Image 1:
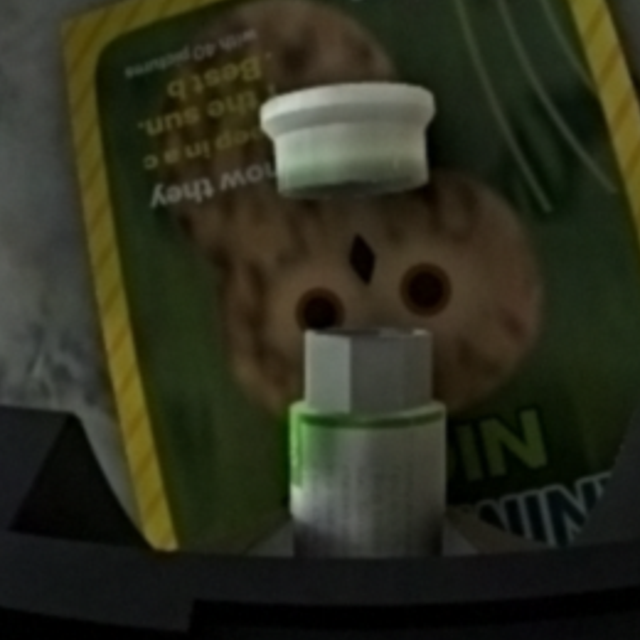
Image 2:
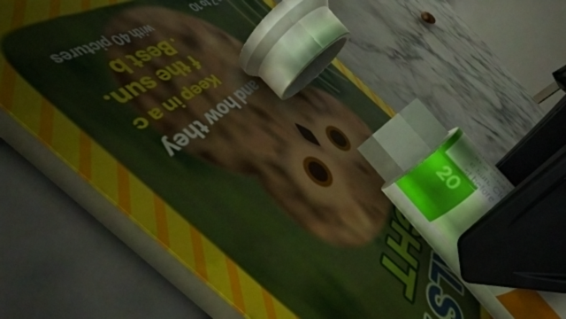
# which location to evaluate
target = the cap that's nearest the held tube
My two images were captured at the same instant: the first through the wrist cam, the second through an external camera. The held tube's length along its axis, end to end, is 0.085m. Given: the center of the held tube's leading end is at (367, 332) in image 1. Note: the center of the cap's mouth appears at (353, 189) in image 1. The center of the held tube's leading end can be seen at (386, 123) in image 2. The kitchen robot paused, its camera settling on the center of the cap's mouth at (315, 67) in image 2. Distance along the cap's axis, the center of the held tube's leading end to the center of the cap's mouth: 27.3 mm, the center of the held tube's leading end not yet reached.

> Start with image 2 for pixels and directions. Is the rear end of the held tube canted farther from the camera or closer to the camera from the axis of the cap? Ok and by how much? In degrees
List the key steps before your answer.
If it were straight, the held tube would be seen about 93° from end-on
It's seen about 89° from end-on
Its rear end leans 93 - 89 = 4° closer to the camera, so its leading end points farther from the camera
Answer: Closer, 4°
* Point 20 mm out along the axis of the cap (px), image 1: (361, 292)
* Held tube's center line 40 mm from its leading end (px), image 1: (367, 537)
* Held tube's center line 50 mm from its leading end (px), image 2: (503, 254)
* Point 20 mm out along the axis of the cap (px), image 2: (359, 115)
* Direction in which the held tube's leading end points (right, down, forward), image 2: [-0.64, -0.76, 0.12]
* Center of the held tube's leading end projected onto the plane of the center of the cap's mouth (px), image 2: (326, 57)
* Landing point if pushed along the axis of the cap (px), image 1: (355, 186)

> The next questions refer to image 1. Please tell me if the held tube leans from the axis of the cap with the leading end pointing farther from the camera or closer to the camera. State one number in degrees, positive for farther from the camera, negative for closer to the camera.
0
